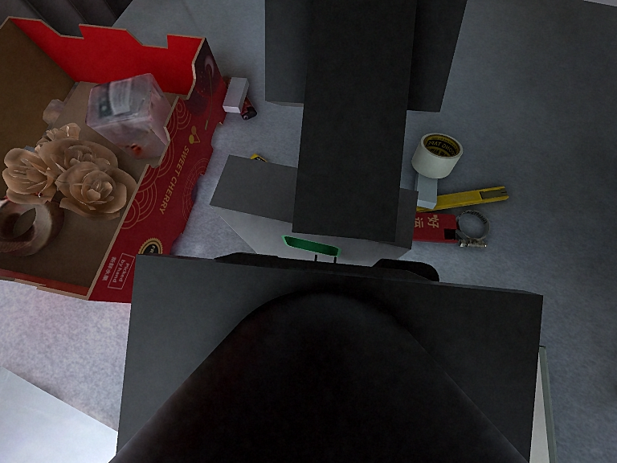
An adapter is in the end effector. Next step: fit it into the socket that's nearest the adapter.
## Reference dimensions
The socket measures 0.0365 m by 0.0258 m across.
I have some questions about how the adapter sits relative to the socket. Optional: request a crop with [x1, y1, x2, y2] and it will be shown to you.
[270, 190, 420, 340]
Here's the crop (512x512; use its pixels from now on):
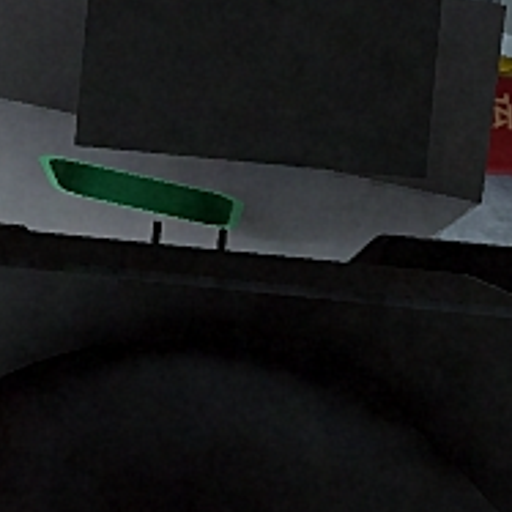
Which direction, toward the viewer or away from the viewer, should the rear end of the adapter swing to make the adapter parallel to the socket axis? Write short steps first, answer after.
If it were straight, the adapter would be seen about 77° from end-on
It's seen about 71° from end-on
Its rear end leans 77 - 71 = 6° toward the viewer, so its leading end points away from the viewer
So: away
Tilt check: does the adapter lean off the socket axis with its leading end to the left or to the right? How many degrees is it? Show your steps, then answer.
Leading end at (190, 228)
10 mm back along its center line: (184, 277)
If it were straight, that would be at (178, 277)
The difference has a component of 5.5 px to the right
At about 5.13 px/mm, that's 5.5 / 5.13 = 1.1 mm
Its rear end leans asin(1.1 / 10) = 6° that way, so its leading end points to the left
So: 6° left
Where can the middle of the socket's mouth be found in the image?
(141, 194)
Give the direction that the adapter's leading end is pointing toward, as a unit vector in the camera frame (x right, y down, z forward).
[0.13, -0.91, 0.40]
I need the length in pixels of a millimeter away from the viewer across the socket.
1.2
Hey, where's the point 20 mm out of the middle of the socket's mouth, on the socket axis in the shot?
(117, 291)
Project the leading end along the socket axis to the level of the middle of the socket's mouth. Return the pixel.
(194, 209)
